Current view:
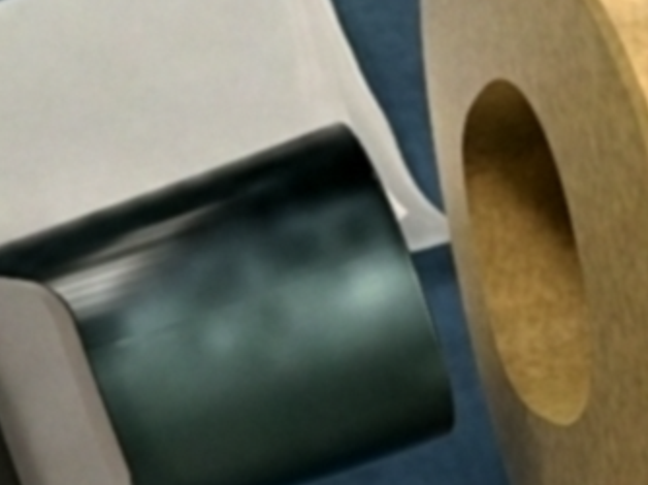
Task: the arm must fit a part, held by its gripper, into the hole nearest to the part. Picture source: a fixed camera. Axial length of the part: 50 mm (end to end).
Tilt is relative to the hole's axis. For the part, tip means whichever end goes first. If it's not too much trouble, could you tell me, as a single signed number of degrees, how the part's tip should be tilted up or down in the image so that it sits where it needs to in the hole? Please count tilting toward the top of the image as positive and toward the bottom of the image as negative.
-9°

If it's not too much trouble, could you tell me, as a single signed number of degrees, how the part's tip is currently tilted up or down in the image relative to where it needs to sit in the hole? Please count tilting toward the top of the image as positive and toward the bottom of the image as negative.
+9°

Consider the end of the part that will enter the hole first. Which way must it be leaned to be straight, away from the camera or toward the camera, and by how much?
Toward the camera, 2°

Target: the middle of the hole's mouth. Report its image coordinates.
x=515, y=255

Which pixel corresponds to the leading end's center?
x=389, y=279

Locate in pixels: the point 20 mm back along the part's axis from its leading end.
x=199, y=346

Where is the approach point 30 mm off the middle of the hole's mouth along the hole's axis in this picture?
x=226, y=316

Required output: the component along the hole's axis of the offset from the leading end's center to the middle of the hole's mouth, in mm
13.3

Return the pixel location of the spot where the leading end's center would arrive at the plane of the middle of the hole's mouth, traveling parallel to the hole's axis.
x=515, y=249

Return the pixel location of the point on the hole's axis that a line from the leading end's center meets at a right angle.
x=389, y=284
